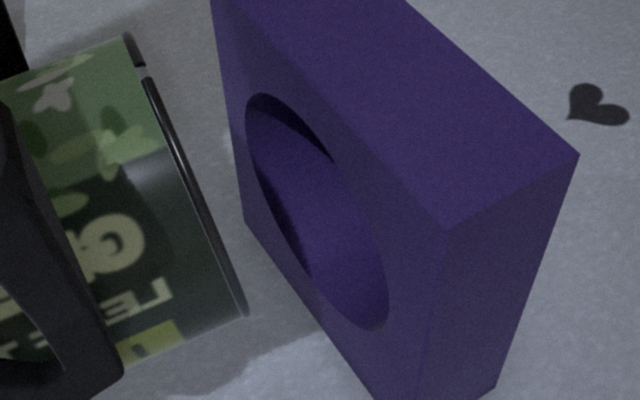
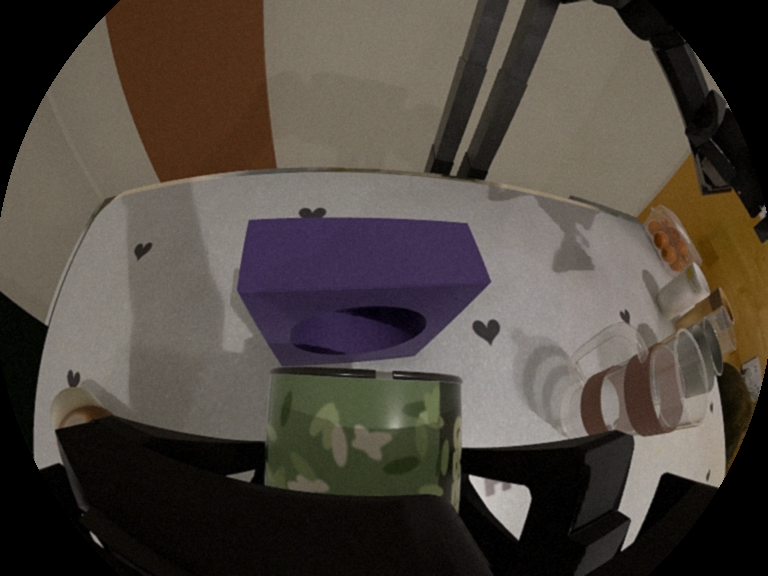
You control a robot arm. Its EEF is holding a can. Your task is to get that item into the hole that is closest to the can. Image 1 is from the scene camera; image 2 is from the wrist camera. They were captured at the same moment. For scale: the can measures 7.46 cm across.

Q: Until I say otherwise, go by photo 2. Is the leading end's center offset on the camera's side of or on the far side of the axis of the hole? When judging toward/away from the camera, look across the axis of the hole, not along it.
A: camera's side

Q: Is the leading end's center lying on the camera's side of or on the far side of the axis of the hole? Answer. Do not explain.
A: camera's side

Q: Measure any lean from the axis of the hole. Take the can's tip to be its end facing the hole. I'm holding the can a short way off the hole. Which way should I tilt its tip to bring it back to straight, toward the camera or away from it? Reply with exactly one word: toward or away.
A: away

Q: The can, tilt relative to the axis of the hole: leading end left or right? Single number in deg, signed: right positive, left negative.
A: 10

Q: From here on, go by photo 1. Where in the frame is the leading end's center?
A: (192, 174)

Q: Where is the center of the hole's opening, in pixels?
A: (310, 214)

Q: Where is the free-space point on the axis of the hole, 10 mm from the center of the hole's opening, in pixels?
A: (280, 230)

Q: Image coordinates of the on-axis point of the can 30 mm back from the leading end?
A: (73, 223)

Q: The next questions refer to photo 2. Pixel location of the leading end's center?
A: (365, 379)

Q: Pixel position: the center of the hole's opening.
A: (358, 335)

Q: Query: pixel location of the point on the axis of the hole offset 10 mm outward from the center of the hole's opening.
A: (360, 353)

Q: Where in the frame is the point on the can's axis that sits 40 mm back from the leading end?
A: (362, 478)

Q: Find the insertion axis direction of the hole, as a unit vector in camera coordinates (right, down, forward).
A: [-0.15, -0.87, 0.47]

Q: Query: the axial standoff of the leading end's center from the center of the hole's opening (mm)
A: 30.0 mm

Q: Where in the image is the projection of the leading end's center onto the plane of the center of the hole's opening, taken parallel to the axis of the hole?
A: (356, 310)

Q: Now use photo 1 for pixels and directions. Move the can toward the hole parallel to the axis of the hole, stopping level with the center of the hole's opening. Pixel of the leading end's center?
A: (298, 124)
